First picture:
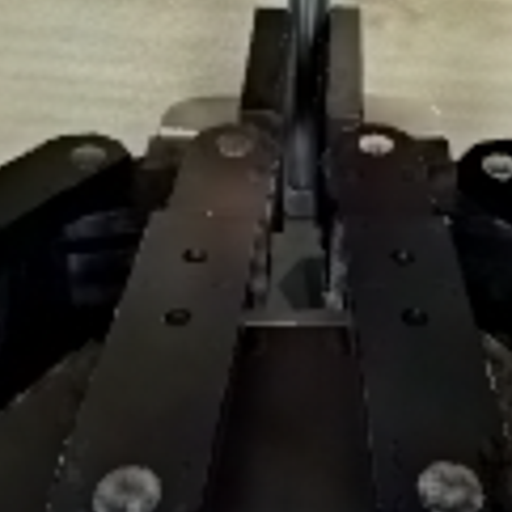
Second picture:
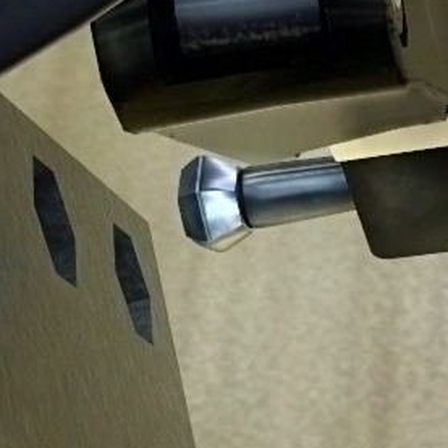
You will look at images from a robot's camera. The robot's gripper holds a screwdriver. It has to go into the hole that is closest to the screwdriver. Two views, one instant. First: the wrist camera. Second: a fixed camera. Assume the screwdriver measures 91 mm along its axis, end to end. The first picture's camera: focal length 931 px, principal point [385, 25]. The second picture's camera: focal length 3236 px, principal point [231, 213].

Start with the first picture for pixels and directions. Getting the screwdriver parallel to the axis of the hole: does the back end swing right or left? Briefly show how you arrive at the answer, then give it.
Leading end at [302, 208]
30 mm back along its center line: [306, 83]
If it were straight, that would be at [282, 85]
The difference has a component of 23.7 px right
At about 5.5 px/mm, that's 23.7 / 5.5 = 4.3 mm
Its back end leans asin(4.3 / 30) = 8° that way, so its leading end points left
Answer: Left

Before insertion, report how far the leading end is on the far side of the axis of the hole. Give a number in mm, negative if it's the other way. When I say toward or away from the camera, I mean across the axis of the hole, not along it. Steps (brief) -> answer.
The first picture: leading end at [302, 208], hole at [318, 281]
The second picture: leading end at [187, 208], hole at [54, 221]
Let g be the gap along the axis, d the offset away from the first picture's camera, and s the offset to the right in the first picture
s ≈ -0.9 mm
In the first picture it looks 14.4 mm out along the axis: 0.7 g + 0.72 d = 14.4
In the second picture it looks 15.7 mm out along the axis: 0.97 g + 0.18 d - 0.14 s = 15.7
Solving: g = 15.1 mm, d = 5.4 mm
Answer: 5.4

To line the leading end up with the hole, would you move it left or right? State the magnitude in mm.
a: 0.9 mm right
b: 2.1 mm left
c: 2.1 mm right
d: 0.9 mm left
a
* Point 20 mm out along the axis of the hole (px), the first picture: [307, 207]
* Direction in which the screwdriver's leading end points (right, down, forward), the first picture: [-0.07, 0.86, 0.50]
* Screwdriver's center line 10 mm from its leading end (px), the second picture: [266, 195]
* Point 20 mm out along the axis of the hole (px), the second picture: [214, 177]
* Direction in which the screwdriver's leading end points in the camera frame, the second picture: [-0.95, 0.15, 0.27]
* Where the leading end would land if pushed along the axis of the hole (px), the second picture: [69, 240]
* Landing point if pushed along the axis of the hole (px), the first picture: [311, 263]

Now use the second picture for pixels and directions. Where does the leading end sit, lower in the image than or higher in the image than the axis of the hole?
Lower

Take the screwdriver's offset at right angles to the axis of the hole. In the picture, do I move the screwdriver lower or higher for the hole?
Move it higher in the picture.
